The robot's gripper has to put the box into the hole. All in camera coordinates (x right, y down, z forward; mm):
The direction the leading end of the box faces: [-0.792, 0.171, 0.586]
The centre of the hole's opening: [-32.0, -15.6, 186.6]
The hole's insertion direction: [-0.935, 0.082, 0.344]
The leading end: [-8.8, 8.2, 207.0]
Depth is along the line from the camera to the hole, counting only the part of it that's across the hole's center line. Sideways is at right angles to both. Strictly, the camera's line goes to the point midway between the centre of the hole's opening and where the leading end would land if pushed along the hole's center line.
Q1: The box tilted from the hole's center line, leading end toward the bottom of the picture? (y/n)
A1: Yes

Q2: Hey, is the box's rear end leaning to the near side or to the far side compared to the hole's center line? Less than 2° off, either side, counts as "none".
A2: Near side

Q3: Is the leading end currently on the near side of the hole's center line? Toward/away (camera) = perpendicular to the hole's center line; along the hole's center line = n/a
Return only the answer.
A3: No

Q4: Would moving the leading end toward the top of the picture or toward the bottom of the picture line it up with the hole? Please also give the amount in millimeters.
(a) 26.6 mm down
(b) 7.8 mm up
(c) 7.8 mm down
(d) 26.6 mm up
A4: d
